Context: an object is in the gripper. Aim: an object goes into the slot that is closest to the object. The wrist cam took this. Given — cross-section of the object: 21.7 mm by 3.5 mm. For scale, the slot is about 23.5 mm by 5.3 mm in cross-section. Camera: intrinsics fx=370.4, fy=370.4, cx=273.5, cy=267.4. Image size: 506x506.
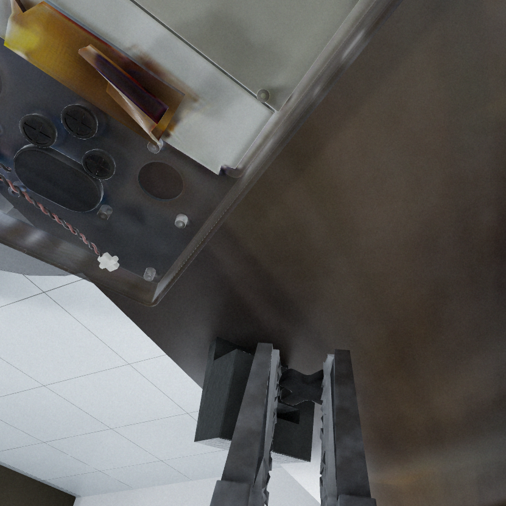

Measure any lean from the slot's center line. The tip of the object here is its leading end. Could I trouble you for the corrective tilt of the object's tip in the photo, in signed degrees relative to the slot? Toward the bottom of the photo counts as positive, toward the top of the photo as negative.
-7.3°
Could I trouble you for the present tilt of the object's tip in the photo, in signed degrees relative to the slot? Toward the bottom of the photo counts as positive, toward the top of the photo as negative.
+7.3°
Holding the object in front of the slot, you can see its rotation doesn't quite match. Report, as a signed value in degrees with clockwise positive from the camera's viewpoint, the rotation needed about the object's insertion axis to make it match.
-2.6 degrees
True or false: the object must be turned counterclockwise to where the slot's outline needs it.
True
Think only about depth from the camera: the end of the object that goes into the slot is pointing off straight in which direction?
Toward the camera
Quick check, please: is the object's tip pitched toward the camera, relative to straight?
Yes
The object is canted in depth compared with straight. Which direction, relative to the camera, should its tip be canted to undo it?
Away from the camera
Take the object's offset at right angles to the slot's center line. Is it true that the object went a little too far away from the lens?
No
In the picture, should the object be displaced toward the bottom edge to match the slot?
Yes
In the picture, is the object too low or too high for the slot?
It's too high in the picture.
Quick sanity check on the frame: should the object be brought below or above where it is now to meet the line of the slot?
Below
